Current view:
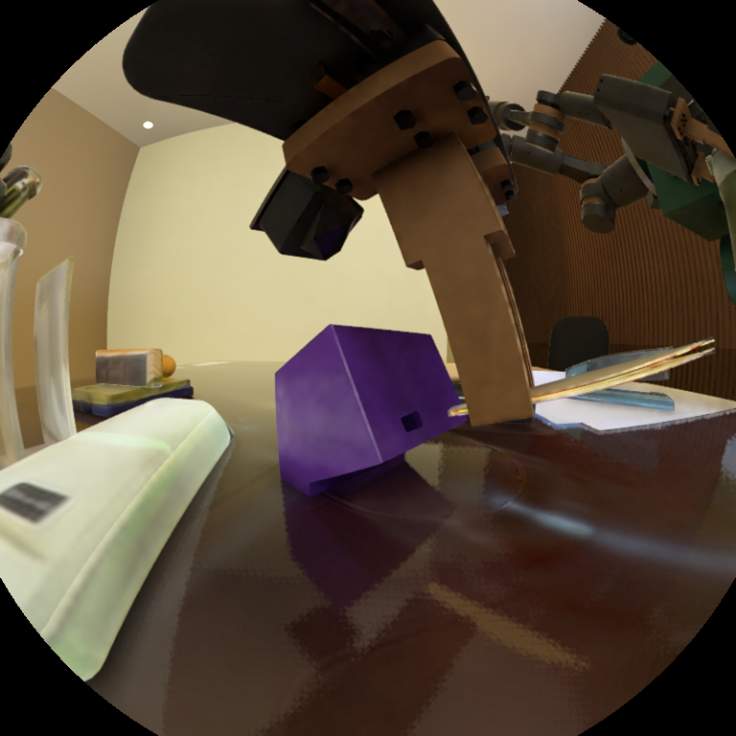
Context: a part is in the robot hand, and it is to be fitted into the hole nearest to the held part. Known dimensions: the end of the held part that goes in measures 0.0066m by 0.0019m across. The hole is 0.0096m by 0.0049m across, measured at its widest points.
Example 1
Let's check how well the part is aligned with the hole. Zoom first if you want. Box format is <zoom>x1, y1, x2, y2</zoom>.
<zoom>340, 250, 570, 480</zoom>
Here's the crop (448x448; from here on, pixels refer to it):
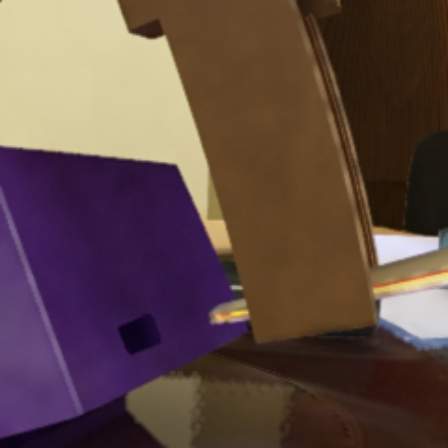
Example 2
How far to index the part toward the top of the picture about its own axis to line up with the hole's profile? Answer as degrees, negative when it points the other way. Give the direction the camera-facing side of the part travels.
9
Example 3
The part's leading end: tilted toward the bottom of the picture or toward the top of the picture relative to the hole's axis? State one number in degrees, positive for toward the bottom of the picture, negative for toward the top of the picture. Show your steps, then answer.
Leading end at [215, 314]
20 mm back along its center line: [362, 284]
If it were straight, that would be at [352, 252]
The difference has a component of 34.0 px toward the bottom of the picture
At about 8.44 px/mm, that's 34.0 / 8.44 = 4.0 mm
Its back end leans asin(4.0 / 20) = 12° that way, so its leading end points toward the top of the picture
Final answer: -12
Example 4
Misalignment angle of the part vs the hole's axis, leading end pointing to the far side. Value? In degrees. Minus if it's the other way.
-1
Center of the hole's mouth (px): [140, 333]
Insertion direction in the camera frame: [-0.67, 0.42, 0.60]
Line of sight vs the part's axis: 65°
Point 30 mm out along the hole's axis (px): [328, 248]
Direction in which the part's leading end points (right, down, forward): [-0.74, 0.23, 0.63]
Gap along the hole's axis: 12.5 mm
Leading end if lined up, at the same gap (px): [212, 302]
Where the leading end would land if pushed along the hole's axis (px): [143, 344]
